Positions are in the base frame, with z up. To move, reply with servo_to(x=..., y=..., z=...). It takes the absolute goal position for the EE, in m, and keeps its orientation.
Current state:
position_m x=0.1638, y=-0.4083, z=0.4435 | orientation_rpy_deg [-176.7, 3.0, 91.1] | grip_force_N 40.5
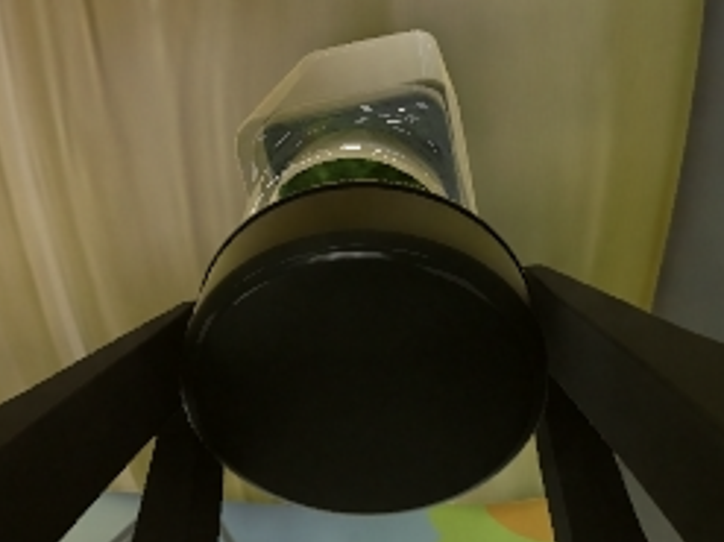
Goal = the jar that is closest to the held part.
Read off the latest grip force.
40.5 N
